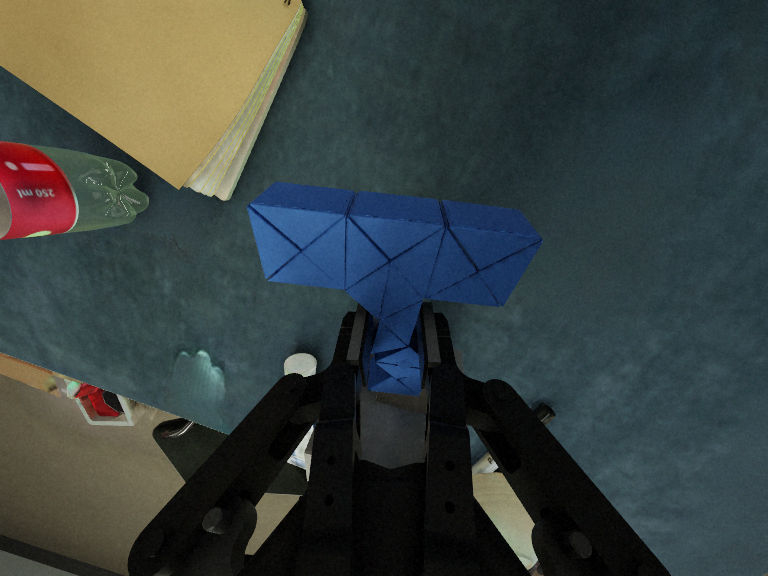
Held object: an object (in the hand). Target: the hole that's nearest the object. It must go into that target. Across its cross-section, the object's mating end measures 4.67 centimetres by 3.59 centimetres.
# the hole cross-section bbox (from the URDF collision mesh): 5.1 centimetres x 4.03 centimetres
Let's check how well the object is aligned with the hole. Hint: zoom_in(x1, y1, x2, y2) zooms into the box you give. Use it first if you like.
zoom_in(220, 160, 590, 530)
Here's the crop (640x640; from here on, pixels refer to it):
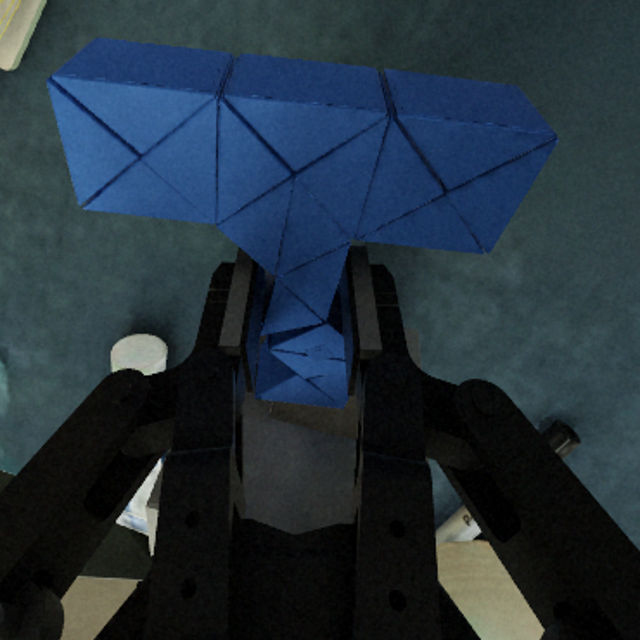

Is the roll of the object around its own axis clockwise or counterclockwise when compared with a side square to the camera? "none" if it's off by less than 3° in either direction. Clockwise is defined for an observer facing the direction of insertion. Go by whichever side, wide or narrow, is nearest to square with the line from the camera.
counterclockwise

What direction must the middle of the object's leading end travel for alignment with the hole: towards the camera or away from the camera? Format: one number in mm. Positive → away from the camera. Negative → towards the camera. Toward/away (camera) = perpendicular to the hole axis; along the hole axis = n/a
-1.1

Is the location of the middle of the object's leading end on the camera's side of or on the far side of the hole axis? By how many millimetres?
far side, 1.1 mm

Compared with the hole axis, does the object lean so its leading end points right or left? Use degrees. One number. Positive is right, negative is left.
0.7

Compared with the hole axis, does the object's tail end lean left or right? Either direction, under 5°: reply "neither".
neither

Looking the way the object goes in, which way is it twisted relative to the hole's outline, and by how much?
Counterclockwise, 8.0°

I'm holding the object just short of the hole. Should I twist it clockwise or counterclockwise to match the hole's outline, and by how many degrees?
Clockwise, 8.0 degrees.

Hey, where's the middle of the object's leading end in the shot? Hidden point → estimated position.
[303, 350]

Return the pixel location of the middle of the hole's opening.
[329, 372]

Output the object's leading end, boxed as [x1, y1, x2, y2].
[258, 301, 346, 410]

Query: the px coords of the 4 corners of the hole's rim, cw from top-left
[292, 315], [379, 336], [377, 445], [268, 417]

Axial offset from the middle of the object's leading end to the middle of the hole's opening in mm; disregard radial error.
6.6 mm

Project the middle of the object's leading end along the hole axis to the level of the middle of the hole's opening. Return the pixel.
[301, 360]
